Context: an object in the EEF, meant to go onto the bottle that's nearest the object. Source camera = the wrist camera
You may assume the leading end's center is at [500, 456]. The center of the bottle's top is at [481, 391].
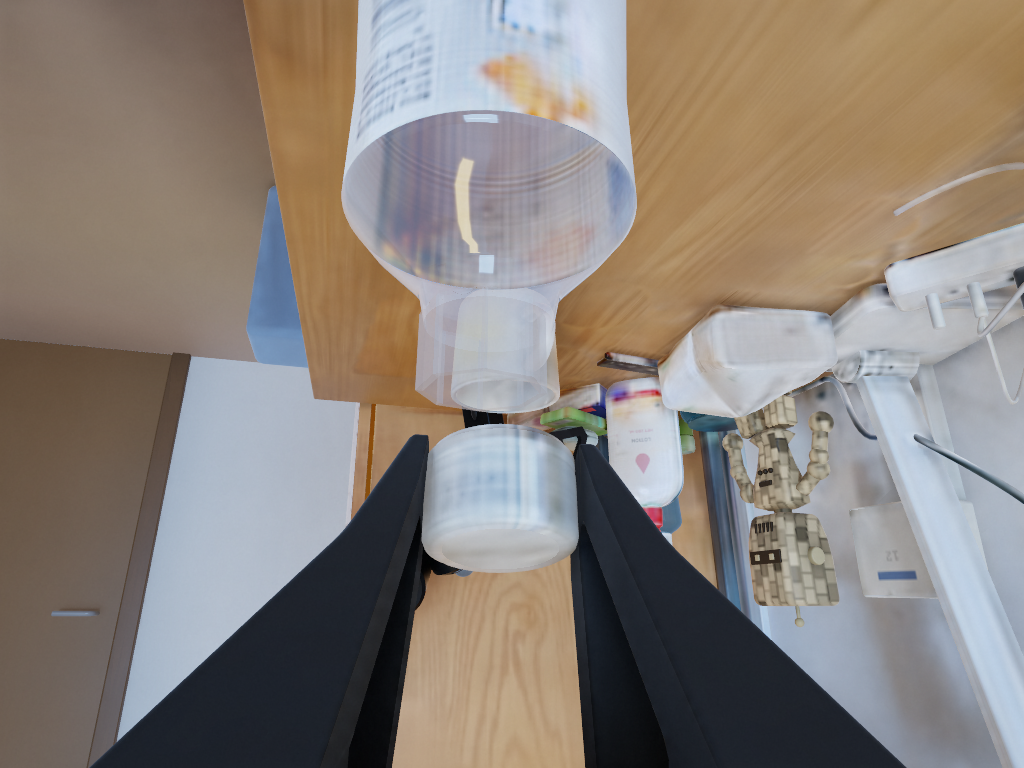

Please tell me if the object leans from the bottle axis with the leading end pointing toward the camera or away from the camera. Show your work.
Leading end at [500, 456]
10 mm back along its center line: [500, 502]
If it were straight, that would be at [499, 506]
The difference has a component of 2.1 px toward the camera
At about 0.8 px/mm, that's 2.1 / 0.8 = 2.6 mm
Its rear end leans asin(2.6 / 10) = 15° that way, so its leading end points away from the camera
Final answer: away
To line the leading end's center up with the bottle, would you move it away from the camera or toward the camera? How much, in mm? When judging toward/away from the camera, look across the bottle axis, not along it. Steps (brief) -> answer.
Leading end at [500, 456], bottle at [481, 391]
Gap along the axis ≈ 8.8 mm
Pushed straight on, it lands at [500, 414]
Its miss has a component of 21.9 px away from the camera
Scale that way ≈ 1.6 px/mm
Offset = 21.9 / 1.6 = 13.7 mm
Final answer: 13.7 mm toward
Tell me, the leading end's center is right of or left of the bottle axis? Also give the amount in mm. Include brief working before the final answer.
Leading end at [500, 456], bottle at [481, 391]
Gap along the axis ≈ 8.8 mm
Pushed straight on, it lands at [500, 414]
Its miss has a component of 18.9 px right
Scale that way ≈ 5.15 px/mm
Offset = 18.9 / 5.15 = 3.7 mm
Final answer: 3.7 mm right
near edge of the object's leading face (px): [501, 421]
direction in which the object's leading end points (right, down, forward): [-0.02, -0.82, 0.57]
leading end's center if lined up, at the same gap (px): [480, 438]
